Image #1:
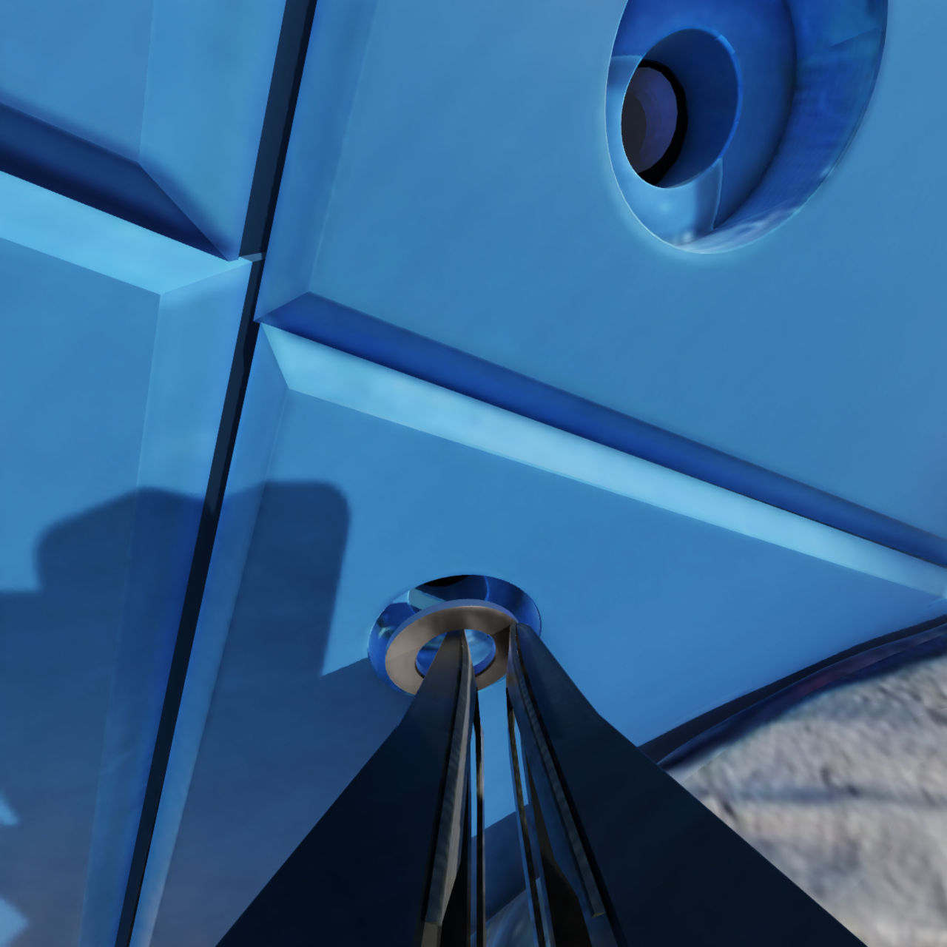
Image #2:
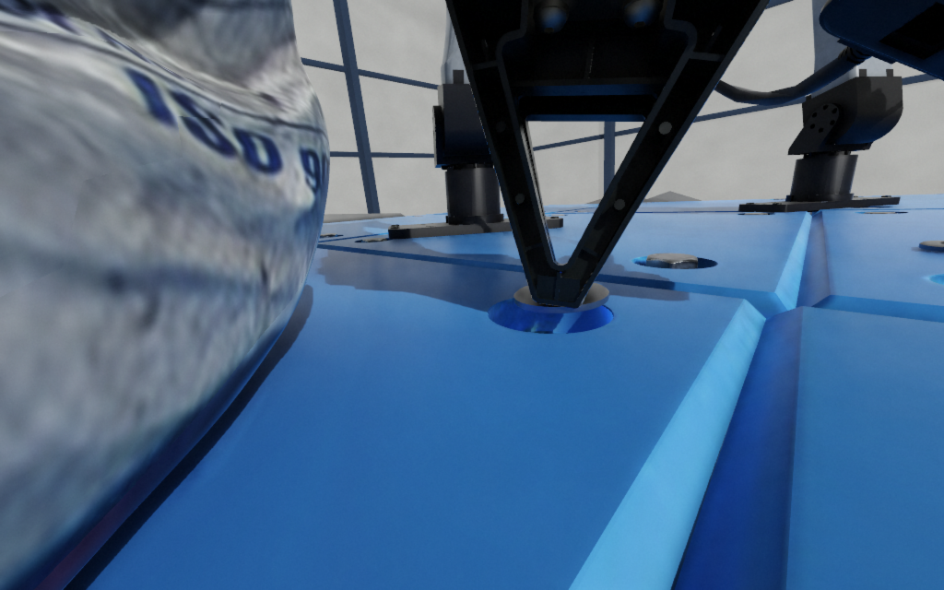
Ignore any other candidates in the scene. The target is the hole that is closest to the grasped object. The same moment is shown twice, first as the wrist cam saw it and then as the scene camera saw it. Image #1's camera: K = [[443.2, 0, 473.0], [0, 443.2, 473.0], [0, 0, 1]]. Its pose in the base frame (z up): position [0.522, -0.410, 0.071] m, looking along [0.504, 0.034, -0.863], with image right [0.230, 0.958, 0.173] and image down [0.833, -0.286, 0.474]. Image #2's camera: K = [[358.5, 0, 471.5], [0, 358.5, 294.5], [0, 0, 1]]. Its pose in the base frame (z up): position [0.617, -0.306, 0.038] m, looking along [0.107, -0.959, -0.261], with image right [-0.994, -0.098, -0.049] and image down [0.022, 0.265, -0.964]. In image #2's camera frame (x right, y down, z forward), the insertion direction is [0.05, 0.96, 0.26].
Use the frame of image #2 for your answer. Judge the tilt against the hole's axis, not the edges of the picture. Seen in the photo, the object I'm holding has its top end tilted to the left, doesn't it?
Yes

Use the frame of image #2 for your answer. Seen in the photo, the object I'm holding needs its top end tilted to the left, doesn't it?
No

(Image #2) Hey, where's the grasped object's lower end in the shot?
(560, 298)

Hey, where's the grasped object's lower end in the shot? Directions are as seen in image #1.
(454, 647)

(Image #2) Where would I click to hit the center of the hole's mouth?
(548, 311)

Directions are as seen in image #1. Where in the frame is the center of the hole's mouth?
(457, 642)

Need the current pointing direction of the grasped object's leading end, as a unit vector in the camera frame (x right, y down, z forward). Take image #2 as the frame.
[0.11, 0.96, 0.26]

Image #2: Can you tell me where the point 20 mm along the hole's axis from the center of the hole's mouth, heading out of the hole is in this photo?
(549, 251)

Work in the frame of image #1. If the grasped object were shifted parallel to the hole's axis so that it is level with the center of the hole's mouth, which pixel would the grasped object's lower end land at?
(452, 632)

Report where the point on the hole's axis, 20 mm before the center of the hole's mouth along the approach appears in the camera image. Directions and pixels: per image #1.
(472, 725)

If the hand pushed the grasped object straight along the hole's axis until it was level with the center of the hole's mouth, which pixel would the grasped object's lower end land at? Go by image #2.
(560, 310)

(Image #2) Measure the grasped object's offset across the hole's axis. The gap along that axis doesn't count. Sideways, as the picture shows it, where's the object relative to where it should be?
Too far right

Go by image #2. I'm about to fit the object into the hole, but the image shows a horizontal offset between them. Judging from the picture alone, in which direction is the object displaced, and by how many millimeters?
Right, 3.7 mm.

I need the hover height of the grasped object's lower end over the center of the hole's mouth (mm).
4.2 mm

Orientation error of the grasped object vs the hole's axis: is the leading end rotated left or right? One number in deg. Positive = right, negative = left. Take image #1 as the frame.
-1

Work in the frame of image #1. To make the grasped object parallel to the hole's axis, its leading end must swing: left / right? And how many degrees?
Right, 1°

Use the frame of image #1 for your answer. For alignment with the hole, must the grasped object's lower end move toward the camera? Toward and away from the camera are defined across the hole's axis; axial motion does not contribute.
No

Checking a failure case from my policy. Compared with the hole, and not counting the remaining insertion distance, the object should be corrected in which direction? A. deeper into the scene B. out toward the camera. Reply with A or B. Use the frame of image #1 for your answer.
A
